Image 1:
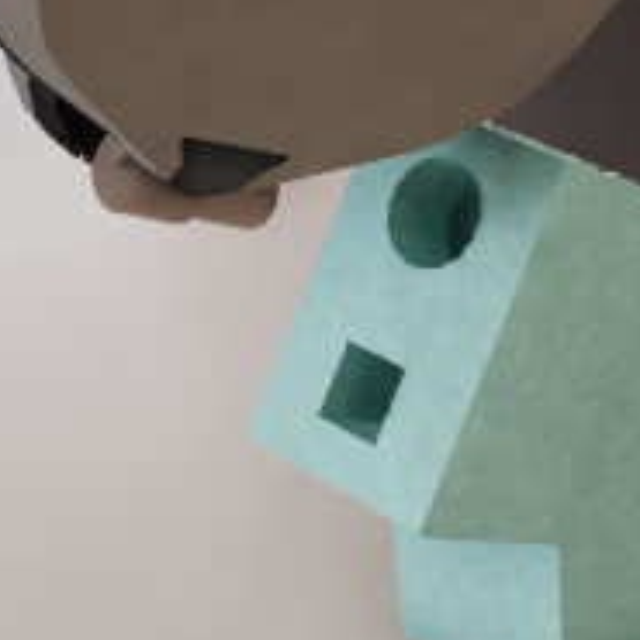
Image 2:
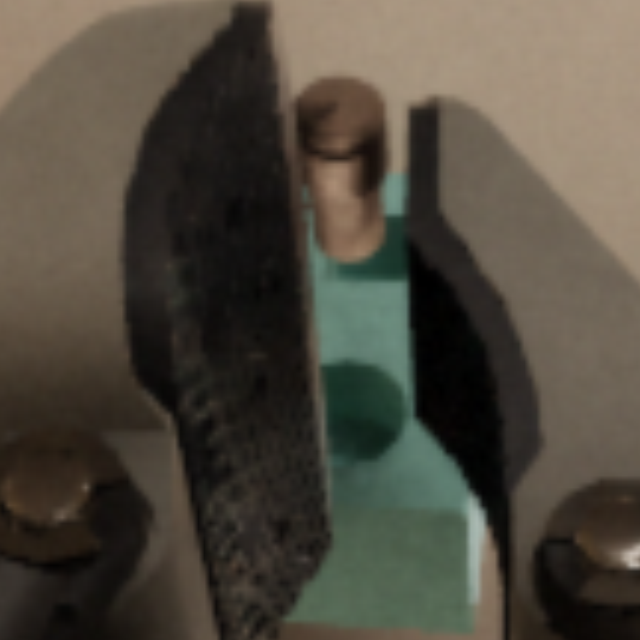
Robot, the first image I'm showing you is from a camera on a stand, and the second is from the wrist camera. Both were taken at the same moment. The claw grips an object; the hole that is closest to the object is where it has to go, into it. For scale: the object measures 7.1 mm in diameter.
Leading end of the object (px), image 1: (258, 198)
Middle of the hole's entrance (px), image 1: (433, 212)
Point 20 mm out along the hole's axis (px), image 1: (294, 172)
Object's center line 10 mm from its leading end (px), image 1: (173, 179)
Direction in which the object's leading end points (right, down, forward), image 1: [0.51, 0.23, 0.83]
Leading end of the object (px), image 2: (349, 238)
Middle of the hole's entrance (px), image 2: (345, 412)
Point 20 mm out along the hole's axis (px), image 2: (327, 278)
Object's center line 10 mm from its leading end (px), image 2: (342, 157)
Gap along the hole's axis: 21.3 mm
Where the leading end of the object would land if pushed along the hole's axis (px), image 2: (366, 383)
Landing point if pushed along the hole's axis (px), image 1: (409, 238)

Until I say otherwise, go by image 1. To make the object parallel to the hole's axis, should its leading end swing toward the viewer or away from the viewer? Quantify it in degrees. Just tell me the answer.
1° away

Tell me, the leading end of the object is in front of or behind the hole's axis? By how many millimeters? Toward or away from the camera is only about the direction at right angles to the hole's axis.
1.8 mm behind

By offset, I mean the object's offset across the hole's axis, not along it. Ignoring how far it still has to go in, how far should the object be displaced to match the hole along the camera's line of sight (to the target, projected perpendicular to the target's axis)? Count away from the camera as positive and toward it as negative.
-1.8 mm

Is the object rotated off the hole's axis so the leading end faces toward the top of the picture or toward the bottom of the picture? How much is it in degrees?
2° up

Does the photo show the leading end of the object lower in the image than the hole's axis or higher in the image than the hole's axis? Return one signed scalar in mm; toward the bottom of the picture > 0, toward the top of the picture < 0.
+2.9

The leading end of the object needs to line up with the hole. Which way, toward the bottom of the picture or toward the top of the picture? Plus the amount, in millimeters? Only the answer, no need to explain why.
2.9 mm up

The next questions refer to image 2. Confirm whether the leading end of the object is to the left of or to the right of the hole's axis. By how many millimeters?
2.1 mm right
